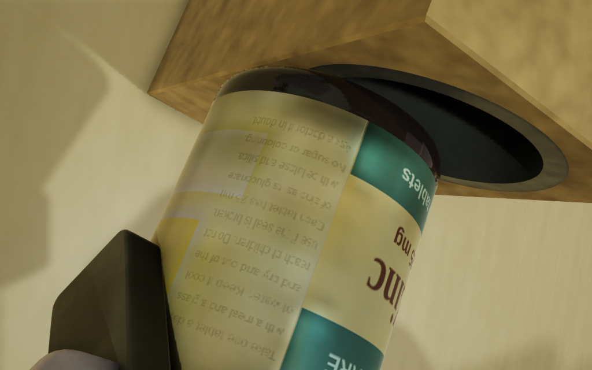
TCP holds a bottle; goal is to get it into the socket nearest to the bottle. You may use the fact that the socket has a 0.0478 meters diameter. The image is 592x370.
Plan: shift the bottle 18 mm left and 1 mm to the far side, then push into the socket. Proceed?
Not yet. That move goes the wrong way. Swing the bottle's back end 8 degrees to the far side, pivoting on its leading end. Move the bottle 18 mm right and 1 mm to the far side. Then slide it straight in.
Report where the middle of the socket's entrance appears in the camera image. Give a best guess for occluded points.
(422, 135)
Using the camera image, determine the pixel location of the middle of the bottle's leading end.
(331, 127)
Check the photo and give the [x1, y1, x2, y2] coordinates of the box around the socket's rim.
[313, 77, 542, 183]
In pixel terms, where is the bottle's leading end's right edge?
(438, 164)
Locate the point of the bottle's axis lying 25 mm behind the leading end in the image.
(288, 239)
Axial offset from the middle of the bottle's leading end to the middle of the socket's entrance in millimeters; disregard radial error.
5 mm
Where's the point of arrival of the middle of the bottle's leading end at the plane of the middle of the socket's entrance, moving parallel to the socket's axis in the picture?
(340, 103)
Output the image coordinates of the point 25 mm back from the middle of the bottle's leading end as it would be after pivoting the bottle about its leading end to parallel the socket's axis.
(286, 241)
